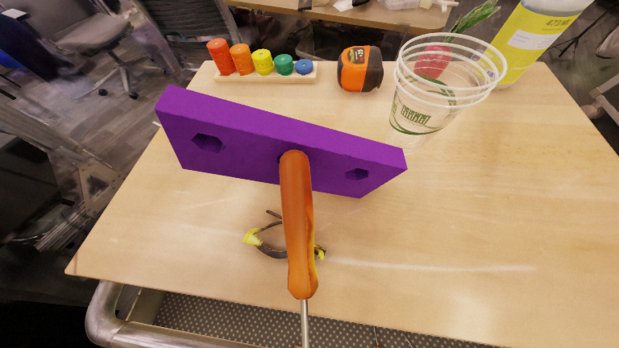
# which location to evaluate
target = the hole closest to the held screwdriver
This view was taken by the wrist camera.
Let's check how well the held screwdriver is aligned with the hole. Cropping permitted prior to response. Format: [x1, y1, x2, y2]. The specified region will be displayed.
[180, 100, 370, 290]
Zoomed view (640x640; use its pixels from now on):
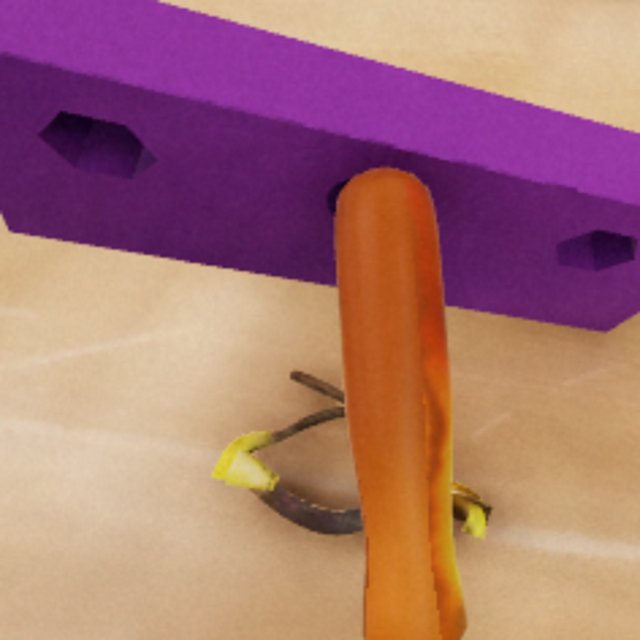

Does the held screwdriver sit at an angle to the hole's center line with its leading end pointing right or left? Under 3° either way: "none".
left

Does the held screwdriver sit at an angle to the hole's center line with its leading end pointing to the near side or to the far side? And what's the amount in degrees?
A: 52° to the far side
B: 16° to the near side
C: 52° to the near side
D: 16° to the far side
B

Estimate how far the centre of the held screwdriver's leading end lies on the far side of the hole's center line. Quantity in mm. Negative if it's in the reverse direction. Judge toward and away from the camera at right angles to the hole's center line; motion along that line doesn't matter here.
-18.6

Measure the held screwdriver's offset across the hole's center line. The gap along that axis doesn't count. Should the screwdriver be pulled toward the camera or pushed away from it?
pushed
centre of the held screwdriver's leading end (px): (383, 172)
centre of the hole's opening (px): (375, 205)
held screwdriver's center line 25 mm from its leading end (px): (388, 270)
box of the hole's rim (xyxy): [325, 176, 424, 230]
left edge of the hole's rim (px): (325, 201)
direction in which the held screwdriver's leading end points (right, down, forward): [-0.07, -0.98, 0.21]
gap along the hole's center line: 1.9 mm
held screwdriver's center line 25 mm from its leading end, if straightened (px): (376, 260)
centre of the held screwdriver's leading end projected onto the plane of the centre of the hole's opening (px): (383, 166)
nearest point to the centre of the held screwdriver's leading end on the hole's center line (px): (375, 211)
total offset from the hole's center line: 18.6 mm
